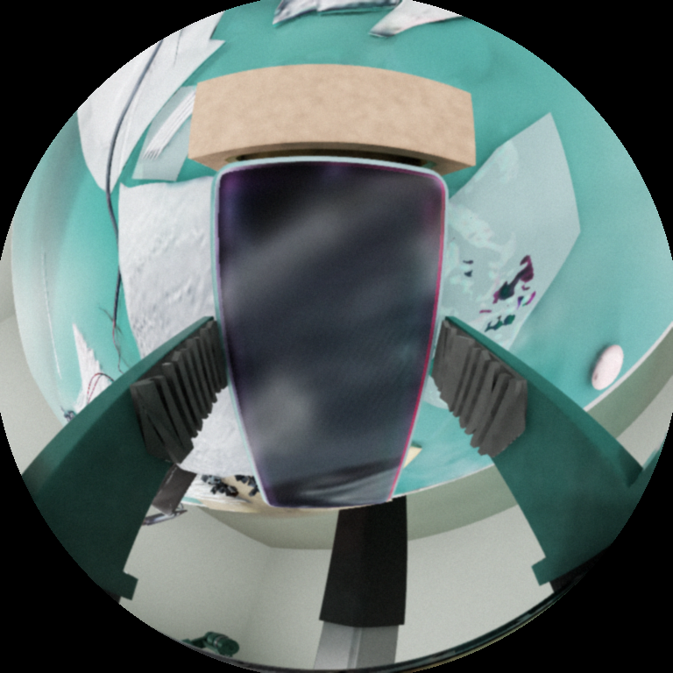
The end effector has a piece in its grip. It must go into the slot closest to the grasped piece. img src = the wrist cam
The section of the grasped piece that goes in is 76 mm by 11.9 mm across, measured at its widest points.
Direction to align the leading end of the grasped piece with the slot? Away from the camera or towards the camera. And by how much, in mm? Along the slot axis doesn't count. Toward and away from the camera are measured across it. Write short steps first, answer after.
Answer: Leading end at (332, 160), slot at (332, 154)
Gap along the axis ≈ 9.0 mm
Pushed straight in, it lands at (333, 135)
Its miss has a component of 18.4 px towards the camera
Scale that way ≈ 0.86 px/mm
Offset = 18.4 / 0.86 = 21.4 mm
Answer: Away, 21.4 mm
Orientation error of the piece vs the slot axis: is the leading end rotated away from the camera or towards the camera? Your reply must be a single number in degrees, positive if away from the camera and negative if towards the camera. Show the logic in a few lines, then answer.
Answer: Leading end at (332, 160)
50 mm back along its center line: (329, 311)
If it were straight, that would be at (330, 308)
The difference has a component of 4.4 px towards the camera
At about 0.99 px/mm, that's 4.4 / 0.99 = 4.4 mm
Its rear end leans asin(4.4 / 50) = 5° that way, so its leading end points away from the camera
Answer: 5
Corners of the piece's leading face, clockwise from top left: (220, 162), (441, 170), (429, 177), (230, 171)
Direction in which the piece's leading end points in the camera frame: [0.02, -0.93, -0.36]
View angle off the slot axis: 72 degrees
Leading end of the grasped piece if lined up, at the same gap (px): (332, 174)
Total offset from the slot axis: 21.3 mm
